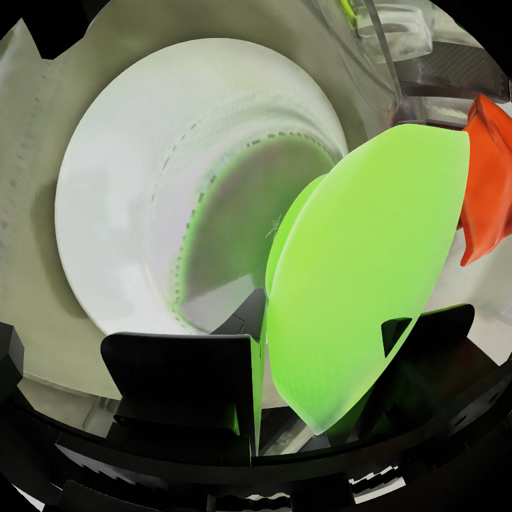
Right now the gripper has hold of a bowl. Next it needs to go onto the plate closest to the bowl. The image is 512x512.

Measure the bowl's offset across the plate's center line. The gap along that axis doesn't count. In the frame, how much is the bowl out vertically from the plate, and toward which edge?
2 mm, toward the bottom edge
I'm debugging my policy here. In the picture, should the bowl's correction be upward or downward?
Upward
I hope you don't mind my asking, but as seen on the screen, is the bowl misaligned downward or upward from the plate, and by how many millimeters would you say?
Downward, 2 mm
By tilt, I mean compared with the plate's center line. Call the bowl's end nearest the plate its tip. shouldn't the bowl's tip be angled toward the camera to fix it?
no
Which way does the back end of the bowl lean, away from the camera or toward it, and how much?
Away from the camera, 10 degrees.
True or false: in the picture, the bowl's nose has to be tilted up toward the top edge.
False
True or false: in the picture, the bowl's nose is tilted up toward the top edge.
True
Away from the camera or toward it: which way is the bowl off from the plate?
away
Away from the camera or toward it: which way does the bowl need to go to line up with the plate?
toward
